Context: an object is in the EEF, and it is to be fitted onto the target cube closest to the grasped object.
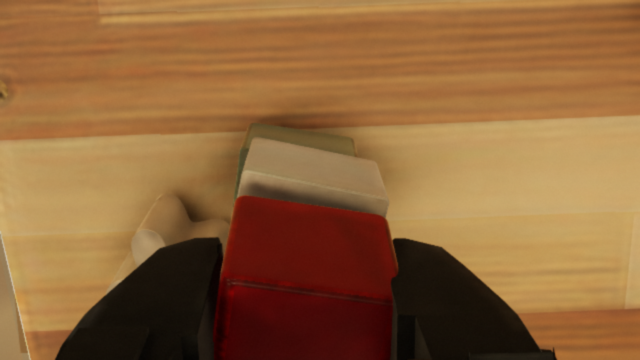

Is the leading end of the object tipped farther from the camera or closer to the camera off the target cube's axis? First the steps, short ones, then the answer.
If it were straight, the object would be seen about 25° from end-on
It's seen about 33° from end-on
Its tail end leans 33 - 25 = 8° farther from the camera, so its leading end points closer to the camera
So: closer
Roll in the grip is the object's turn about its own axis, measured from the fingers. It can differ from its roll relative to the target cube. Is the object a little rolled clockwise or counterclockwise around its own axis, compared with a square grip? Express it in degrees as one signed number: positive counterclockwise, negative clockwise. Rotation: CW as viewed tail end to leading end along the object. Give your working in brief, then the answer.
Across its leading end, its midline runs from (228, 259) to (372, 278)
Square in the fingers, that would run from (228, 270) to (373, 267)
So it's rolled about 10° clockwise
So: -10
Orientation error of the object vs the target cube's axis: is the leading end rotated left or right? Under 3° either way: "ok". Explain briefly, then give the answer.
Leading end at (300, 268)
20 mm back along its center line: (299, 331)
If it were straight, that would be at (299, 318)
The difference has a component of 0.8 px right
At about 5.78 px/mm, that's 0.8 / 5.78 = 0.1 mm
Its tail end leans asin(0.1 / 20) = 0° that way
So: ok
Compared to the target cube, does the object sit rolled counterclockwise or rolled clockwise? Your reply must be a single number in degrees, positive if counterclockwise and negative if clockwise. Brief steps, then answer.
Across its leading end, its midline runs from (228, 259) to (372, 278)
Matched to the target cube, that would run from (228, 256) to (371, 281)
So it's rolled about 3° counterclockwise
So: 3
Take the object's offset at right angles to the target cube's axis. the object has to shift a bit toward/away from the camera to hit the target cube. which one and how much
toward, 1.9 mm
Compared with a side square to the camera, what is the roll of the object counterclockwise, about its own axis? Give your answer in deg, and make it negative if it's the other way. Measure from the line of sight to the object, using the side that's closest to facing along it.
-8
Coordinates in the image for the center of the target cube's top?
(301, 251)
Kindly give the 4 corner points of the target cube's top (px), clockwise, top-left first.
(240, 168), (392, 199), (358, 328), (215, 301)
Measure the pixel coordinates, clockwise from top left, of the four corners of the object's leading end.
(237, 191), (387, 213), (358, 338), (220, 320)
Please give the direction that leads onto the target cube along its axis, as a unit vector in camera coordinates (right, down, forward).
[-0.01, -0.31, 0.95]
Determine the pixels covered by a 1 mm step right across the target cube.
4.9
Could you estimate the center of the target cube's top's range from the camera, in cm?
14.6 cm
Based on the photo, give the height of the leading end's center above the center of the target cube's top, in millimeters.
4.3 mm
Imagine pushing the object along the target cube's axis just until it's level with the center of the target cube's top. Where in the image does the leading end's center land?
(301, 259)
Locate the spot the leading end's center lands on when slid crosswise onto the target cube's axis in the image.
(301, 260)
